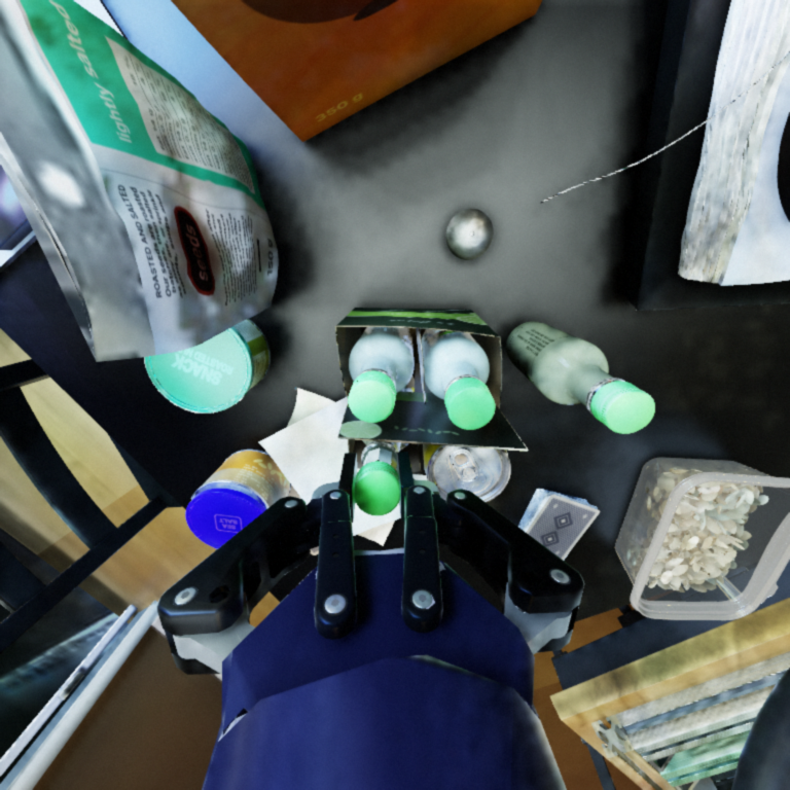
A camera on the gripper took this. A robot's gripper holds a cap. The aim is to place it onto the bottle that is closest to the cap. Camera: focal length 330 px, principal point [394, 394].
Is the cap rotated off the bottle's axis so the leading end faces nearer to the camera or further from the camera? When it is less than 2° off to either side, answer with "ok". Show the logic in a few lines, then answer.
If it were straight, the cap would be seen about 37° from end-on
It's seen about 20° from end-on
Its back end leans 37 - 20 = 17° nearer to the camera, so its leading end points further from the camera
Answer: further
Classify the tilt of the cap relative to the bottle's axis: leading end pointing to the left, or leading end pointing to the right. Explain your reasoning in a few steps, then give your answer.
Leading end at [377, 482]
10 mm back along its center line: [377, 488]
If it were straight, that would be at [375, 493]
The difference has a component of 1.2 px to the right
At about 1.84 px/mm, that's 1.2 / 1.84 = 0.7 mm
Its back end leans asin(0.7 / 10) = 4° that way, so its leading end points to the left
Answer: left
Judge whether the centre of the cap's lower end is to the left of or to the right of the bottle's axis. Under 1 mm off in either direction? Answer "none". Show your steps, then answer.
Leading end at [377, 482], bottle at [378, 474]
Gap along the axis ≈ 7.6 mm
Pushed straight on, it lands at [378, 474]
Its miss has a component of 0.2 px to the right
Scale that way ≈ 1.68 px/mm
Offset = 0.2 / 1.68 = 0.1 mm
Answer: none
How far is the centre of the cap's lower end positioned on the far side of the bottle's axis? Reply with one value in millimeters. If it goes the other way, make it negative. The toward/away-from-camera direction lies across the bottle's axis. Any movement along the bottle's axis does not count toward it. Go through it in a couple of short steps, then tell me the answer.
Leading end at [377, 482], bottle at [378, 474]
Gap along the axis ≈ 7.6 mm
Pushed straight on, it lands at [378, 474]
Its miss has a component of 0.1 px nearer to the camera
Scale that way ≈ 1.41 px/mm
Offset = 0.1 / 1.41 = 0.1 mm
Answer: -0.1
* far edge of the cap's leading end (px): [374, 503]
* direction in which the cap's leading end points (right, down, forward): [-0.06, -0.09, 0.99]
